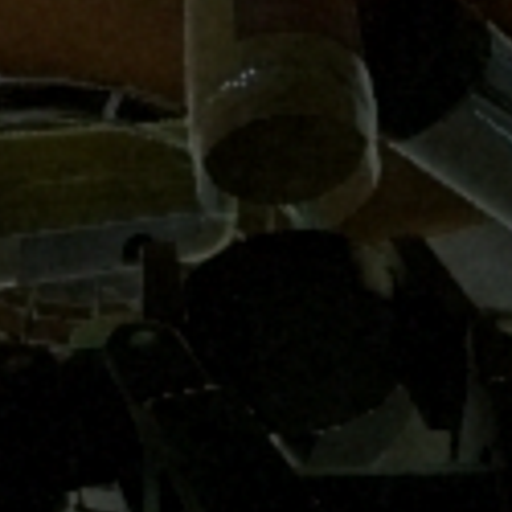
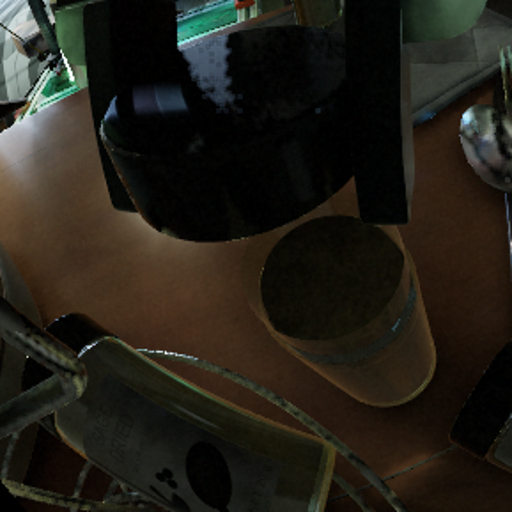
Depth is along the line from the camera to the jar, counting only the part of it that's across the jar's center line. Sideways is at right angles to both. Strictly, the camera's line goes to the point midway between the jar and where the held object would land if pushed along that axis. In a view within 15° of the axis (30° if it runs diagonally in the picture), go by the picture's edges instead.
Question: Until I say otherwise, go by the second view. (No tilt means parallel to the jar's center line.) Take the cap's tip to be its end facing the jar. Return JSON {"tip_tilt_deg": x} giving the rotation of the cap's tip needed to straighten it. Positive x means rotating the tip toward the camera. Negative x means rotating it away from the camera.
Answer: {"tip_tilt_deg": -8}
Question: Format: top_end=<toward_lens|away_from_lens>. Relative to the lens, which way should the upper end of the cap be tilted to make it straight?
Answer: top_end=toward_lens
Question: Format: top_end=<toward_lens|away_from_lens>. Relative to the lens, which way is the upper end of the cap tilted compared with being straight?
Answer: top_end=away_from_lens
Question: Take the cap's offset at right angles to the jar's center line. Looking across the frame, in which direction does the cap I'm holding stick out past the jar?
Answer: To the left.
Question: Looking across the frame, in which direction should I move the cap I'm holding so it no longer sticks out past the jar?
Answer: To the right.
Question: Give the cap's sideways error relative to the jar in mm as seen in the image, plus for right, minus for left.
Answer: -2 mm
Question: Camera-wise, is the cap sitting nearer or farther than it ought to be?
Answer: farther
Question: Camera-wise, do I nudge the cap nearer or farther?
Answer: nearer
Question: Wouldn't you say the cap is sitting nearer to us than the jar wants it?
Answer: No
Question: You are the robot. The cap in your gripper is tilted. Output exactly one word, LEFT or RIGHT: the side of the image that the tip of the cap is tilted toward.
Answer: LEFT
